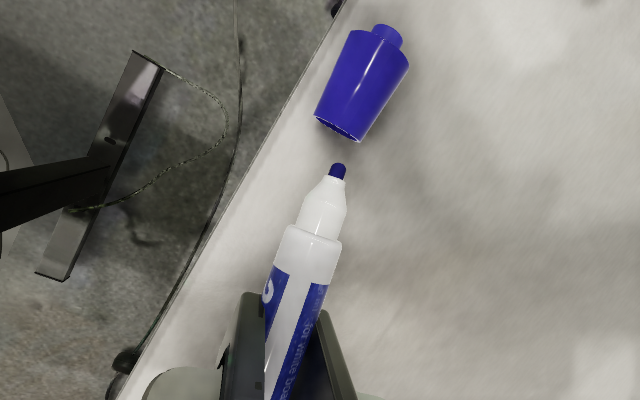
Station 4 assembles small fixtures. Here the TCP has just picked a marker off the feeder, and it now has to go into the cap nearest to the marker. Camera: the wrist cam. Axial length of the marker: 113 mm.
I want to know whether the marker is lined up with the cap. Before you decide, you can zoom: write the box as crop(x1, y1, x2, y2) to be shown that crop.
crop(260, 70, 460, 270)
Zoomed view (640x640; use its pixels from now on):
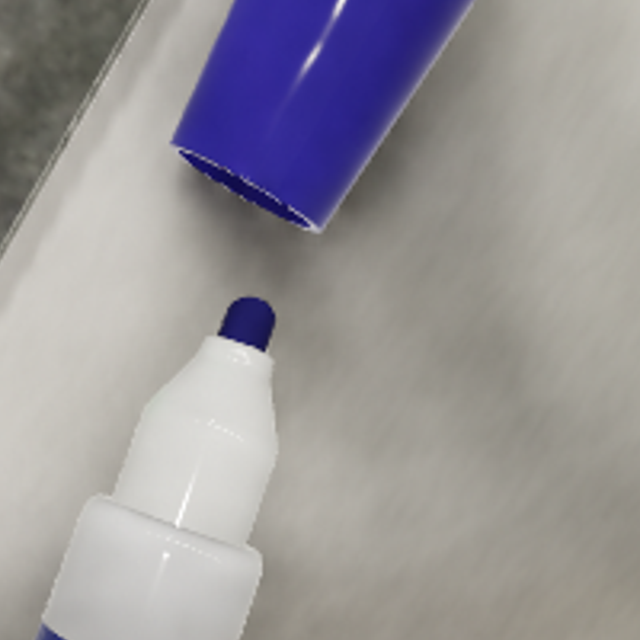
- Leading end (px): [257, 299]
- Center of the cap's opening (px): [244, 190]
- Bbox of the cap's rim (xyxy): [178, 150, 310, 227]
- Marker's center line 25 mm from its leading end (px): [166, 557]
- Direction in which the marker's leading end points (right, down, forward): [0.34, -0.94, 0.07]
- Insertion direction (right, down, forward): [0.49, -0.86, -0.15]
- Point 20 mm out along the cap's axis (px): [136, 386]
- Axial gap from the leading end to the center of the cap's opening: 0.0078 m
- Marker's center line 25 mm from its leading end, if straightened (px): [128, 528]
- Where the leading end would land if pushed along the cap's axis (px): [300, 224]

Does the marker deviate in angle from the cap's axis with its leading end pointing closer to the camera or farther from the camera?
Farther

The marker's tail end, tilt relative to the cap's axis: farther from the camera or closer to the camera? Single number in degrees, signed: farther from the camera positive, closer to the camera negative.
-13

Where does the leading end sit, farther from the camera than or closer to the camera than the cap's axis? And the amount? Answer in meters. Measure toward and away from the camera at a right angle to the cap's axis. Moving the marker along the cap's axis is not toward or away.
Unclear from this view: somewhere between 0.0040 m closer and 0.0080 m farther. I'd look again from closer, or from another side.

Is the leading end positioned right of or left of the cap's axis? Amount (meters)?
Right, 0.0058 m

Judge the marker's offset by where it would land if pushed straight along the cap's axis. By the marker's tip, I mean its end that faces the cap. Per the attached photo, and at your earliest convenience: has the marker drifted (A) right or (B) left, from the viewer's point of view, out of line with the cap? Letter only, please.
A

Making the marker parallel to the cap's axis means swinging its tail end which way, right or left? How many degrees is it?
Left, 9°

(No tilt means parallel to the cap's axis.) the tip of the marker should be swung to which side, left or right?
right
